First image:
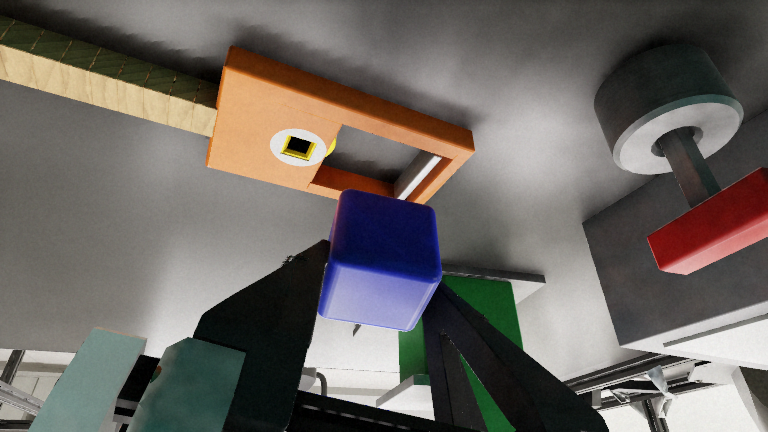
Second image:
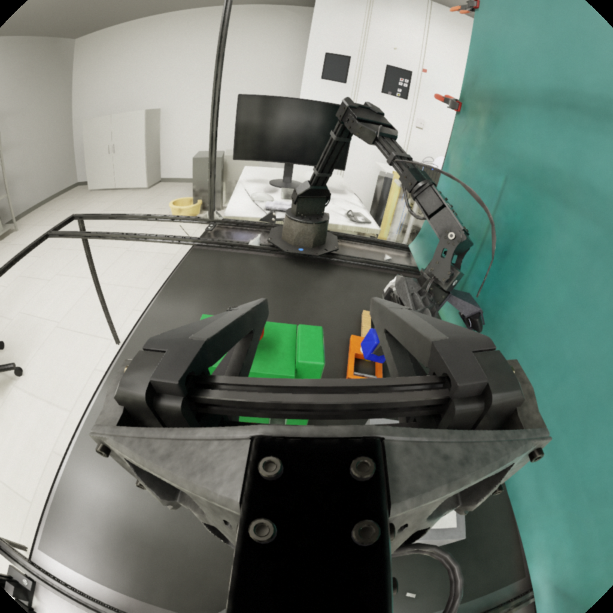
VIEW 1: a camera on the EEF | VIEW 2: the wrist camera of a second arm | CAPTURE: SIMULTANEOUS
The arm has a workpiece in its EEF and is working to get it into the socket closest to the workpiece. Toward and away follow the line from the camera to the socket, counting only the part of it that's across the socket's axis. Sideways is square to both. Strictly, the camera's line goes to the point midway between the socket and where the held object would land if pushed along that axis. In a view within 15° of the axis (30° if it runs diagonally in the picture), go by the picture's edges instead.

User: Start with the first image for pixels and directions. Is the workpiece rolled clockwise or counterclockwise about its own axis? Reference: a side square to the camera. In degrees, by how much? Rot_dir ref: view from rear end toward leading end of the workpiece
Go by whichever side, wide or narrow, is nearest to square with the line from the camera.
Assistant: Clockwise, 13°
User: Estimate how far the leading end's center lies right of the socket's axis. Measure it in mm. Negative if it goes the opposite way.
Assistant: -0.2
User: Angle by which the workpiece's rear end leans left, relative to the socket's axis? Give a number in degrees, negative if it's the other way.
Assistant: 1
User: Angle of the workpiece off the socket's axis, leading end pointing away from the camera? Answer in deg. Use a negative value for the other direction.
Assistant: 15
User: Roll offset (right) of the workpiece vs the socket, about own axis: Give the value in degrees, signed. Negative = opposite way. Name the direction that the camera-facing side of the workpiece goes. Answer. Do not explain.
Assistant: -10
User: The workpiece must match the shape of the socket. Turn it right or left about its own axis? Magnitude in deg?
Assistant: Right, 10°
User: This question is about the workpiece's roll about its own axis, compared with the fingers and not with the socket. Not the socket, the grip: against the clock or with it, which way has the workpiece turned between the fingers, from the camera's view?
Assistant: against
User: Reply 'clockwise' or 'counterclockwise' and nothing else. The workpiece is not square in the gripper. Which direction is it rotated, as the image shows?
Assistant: counterclockwise
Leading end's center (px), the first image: (378, 226)
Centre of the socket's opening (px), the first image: (379, 171)
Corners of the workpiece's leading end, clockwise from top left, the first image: (344, 184), (434, 204), (408, 261), (328, 245)
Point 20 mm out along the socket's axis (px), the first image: (379, 205)
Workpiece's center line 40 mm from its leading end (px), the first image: (376, 299)
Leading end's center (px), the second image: (371, 354)
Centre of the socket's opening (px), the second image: (366, 365)
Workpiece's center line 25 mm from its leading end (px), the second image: (378, 343)
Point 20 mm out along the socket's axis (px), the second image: (369, 358)
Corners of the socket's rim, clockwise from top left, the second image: (355, 352), (377, 357), (377, 379), (353, 375)
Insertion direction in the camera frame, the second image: [-0.14, 0.78, 0.61]
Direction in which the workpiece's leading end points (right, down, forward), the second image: [-0.37, 0.78, 0.50]
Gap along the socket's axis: 31.1 mm
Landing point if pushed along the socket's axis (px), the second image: (366, 365)
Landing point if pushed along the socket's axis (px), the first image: (378, 171)
